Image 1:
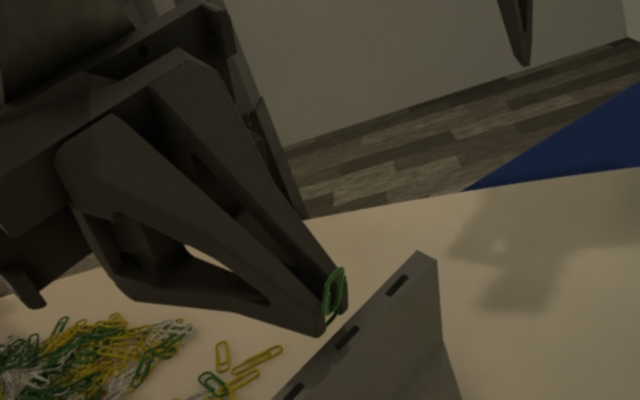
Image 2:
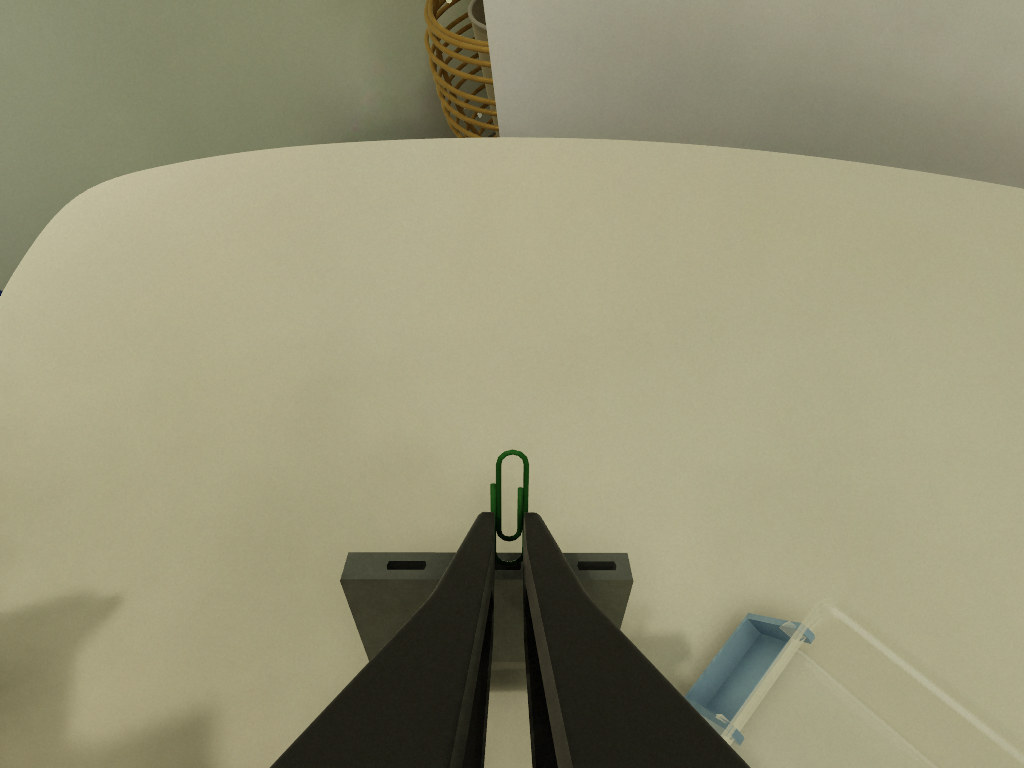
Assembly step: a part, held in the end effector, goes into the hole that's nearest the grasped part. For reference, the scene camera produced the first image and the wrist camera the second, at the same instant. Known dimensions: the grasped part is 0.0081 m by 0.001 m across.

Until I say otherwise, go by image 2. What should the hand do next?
Tilt the part's rear end 17.5° closer to the camera, pivoting on its leading end. Shift the part 1.7 mm left and 3.9 mm farther from the camera. Then push it straight in.
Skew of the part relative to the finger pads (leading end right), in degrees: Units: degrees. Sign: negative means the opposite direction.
0.1
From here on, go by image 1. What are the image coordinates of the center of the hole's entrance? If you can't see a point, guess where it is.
(346, 337)
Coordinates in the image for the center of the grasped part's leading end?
(329, 322)
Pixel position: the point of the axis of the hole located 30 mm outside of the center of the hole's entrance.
(329, 266)
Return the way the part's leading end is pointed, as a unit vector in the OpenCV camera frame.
[-0.05, 0.58, 0.81]
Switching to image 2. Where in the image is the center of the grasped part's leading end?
(509, 566)
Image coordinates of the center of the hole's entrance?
(501, 565)
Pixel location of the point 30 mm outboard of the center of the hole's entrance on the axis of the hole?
(500, 479)
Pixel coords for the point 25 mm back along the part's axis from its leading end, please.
(509, 468)
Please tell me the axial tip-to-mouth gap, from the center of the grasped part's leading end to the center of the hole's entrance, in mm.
5.7 mm
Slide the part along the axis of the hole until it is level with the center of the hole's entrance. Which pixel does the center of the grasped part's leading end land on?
(509, 580)
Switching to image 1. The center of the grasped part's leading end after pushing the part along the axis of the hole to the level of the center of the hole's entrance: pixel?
(332, 335)
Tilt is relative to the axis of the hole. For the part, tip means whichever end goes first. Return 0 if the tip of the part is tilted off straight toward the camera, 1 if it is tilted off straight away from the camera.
1
